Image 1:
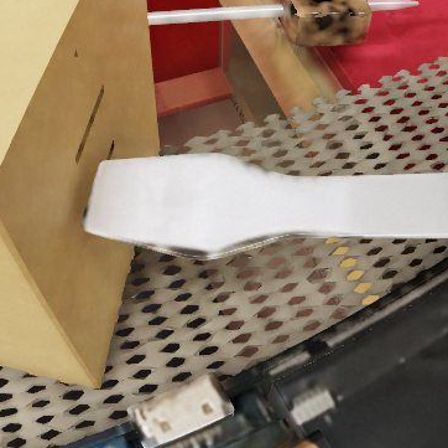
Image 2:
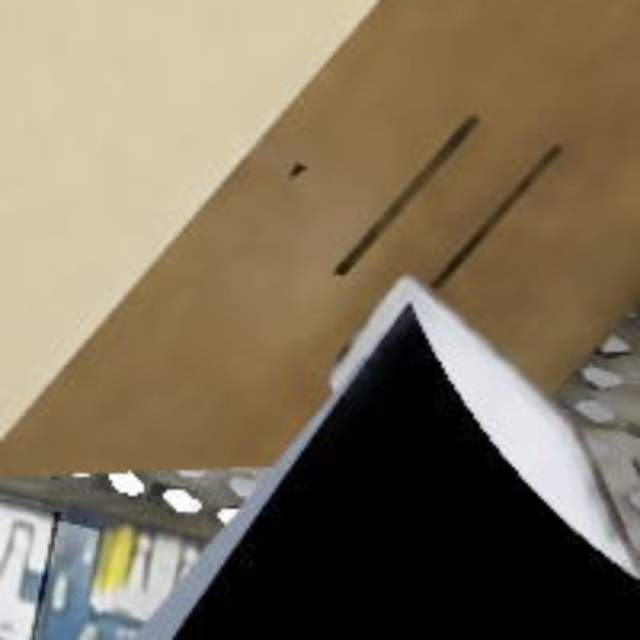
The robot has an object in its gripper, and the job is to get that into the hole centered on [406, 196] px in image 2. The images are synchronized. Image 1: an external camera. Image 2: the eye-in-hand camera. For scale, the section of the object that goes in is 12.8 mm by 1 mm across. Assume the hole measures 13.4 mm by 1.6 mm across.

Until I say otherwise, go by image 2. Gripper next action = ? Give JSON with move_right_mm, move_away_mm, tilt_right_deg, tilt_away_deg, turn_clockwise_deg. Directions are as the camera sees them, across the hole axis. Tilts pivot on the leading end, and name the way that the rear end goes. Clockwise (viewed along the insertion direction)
{"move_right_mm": 7.2, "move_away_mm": -6.8, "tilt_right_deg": 0, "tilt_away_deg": 8, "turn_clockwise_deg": 14}
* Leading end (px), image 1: (85, 196)
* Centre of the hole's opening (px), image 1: (90, 122)
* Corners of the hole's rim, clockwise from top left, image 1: (103, 83), (104, 91), (77, 166), (74, 158)
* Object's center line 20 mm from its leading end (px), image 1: (238, 203)
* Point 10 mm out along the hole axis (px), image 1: (162, 132)
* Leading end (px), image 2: (361, 319)
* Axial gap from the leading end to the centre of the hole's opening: 1 mm
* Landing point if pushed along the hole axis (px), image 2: (349, 305)
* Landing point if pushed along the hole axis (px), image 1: (76, 194)
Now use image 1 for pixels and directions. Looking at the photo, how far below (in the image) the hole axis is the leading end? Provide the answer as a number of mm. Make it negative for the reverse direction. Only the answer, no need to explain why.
+10
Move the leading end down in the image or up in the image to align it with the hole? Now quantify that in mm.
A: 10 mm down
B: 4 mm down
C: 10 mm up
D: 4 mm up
C
